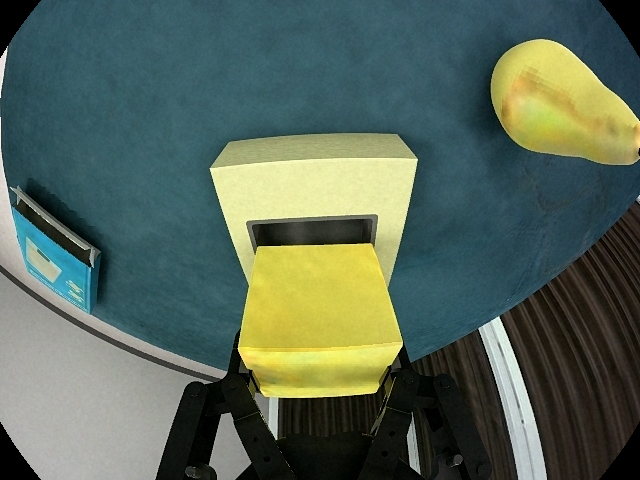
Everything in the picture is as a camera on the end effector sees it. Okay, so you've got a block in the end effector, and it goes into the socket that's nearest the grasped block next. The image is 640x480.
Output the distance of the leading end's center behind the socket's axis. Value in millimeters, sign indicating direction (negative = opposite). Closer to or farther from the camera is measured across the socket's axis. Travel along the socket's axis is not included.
11.8

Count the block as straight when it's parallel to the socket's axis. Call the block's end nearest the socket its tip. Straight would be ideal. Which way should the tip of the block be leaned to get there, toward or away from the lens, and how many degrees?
Toward the lens, 4°

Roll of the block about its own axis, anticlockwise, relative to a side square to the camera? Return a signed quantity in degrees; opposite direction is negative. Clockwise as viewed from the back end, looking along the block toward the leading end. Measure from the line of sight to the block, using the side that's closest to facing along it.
-1

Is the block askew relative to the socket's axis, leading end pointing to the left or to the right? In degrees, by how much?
0°
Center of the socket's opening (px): [314, 262]
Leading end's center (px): [316, 282]
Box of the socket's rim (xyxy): [250, 218, 374, 294]
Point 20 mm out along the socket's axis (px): [315, 286]
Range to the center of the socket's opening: 17.1 cm
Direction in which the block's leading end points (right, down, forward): [-0.04, -0.62, 0.78]
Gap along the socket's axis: 7.5 mm
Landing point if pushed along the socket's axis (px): [315, 273]
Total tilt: 4°
